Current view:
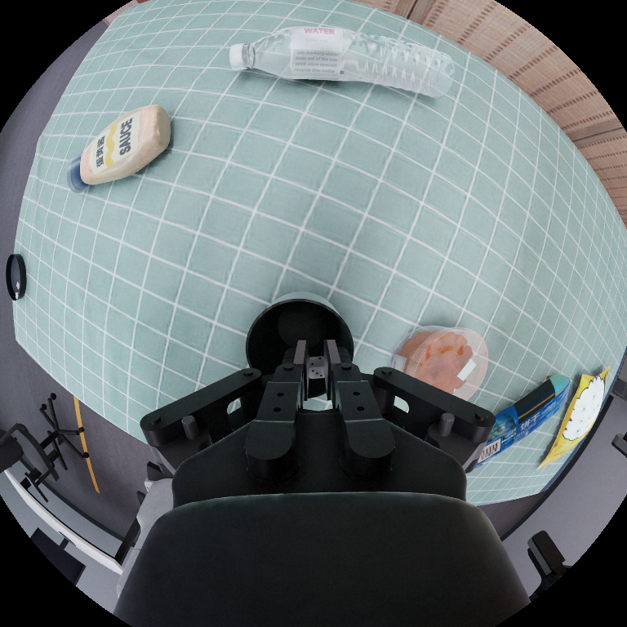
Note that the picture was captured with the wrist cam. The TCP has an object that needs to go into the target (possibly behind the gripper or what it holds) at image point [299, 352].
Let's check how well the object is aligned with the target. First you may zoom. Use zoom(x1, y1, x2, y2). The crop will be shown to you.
zoom(200, 240, 410, 450)
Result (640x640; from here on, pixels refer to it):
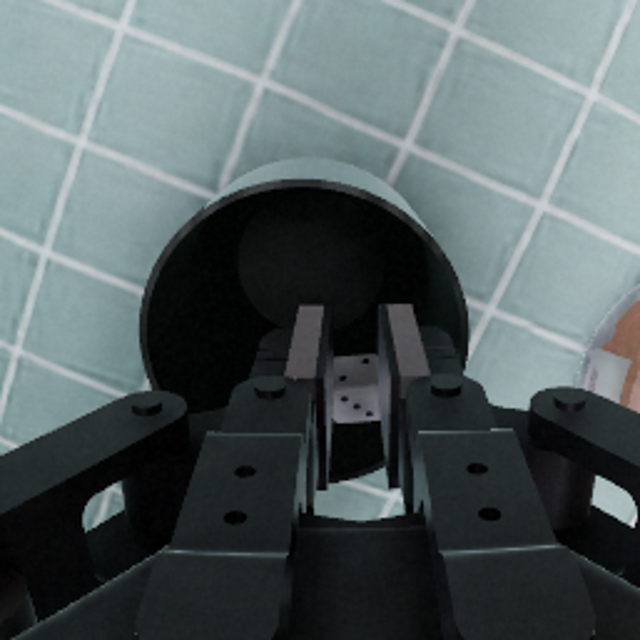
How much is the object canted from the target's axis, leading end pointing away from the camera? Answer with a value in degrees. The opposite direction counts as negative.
-17
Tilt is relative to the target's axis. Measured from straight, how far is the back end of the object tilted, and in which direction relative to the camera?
17°, away from the camera
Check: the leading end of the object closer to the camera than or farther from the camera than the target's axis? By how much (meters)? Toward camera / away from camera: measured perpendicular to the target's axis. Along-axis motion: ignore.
Farther, 0.0046 m
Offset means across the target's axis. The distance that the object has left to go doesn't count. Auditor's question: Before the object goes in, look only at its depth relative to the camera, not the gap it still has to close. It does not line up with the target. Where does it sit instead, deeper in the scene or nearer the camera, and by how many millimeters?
Deeper in the scene, 4.6 mm
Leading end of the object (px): [355, 371]
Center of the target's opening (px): [303, 344]
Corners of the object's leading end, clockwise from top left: [328, 354], [379, 350], [382, 388], [333, 391]
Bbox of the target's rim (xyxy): [147, 186, 461, 478]
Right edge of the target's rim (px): [462, 345]
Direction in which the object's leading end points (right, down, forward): [-0.01, -0.51, 0.86]
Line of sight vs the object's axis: 42°
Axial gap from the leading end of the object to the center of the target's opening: 0.0047 m
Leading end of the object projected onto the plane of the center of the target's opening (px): [355, 363]
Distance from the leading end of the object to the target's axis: 0.0128 m
